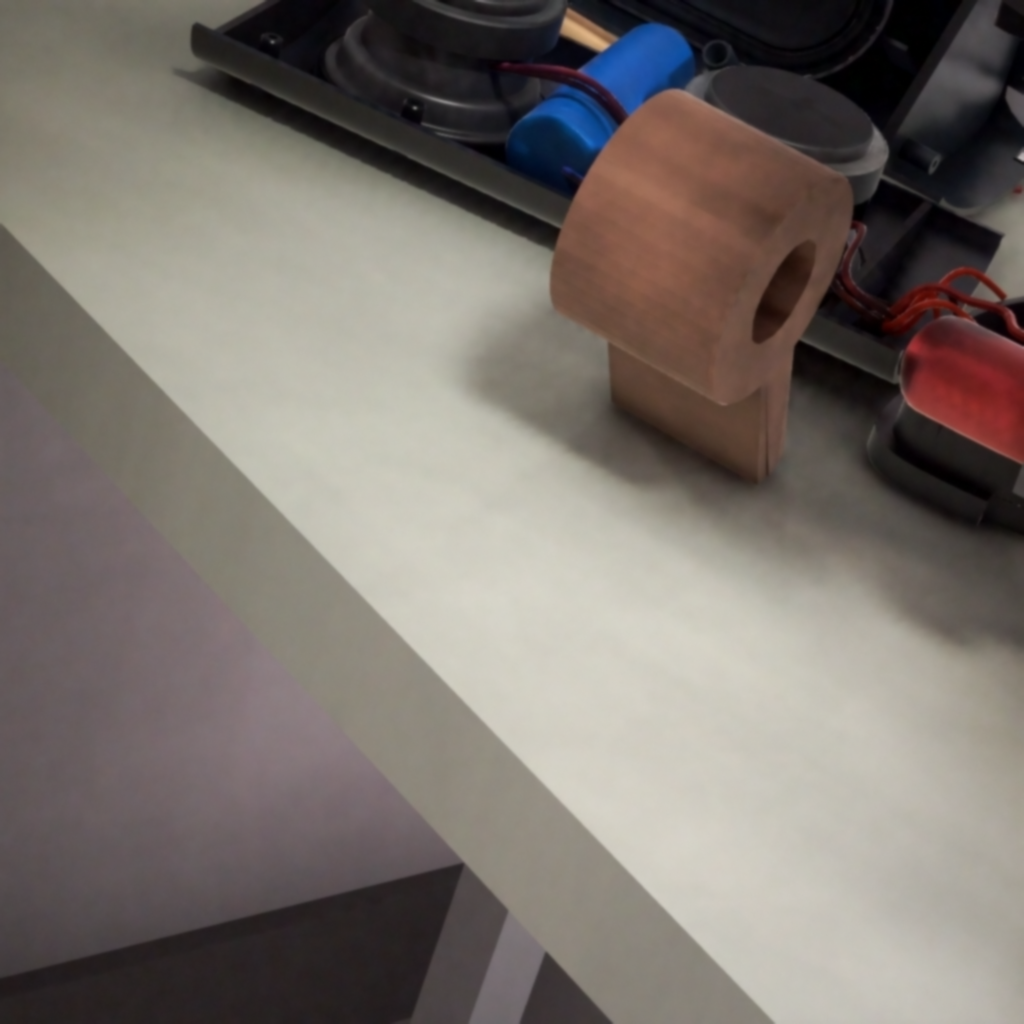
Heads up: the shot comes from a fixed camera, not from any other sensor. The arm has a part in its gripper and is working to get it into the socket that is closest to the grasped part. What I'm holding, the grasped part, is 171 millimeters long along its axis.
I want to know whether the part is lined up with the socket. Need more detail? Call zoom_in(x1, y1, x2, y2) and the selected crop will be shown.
zoom_in(574, 130, 1024, 580)
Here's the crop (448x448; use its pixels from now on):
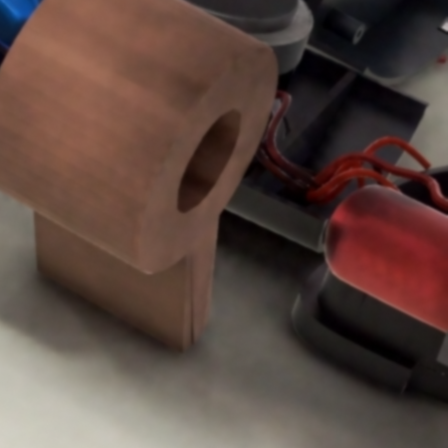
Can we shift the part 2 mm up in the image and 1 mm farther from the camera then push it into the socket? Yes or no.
No. That move goes the wrong way. Move the part 2 mm down in the image and 1 mm farther from the camera. Then slide it straight in.
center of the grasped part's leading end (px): (334, 217)
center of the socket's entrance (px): (209, 161)
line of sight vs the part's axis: 75 deg
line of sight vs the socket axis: 72 deg
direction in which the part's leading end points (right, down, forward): [-0.81, -0.47, 0.34]
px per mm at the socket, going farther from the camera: 1.7
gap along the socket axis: 25 mm
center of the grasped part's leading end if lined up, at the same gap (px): (331, 227)
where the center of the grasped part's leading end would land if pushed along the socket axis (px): (212, 150)
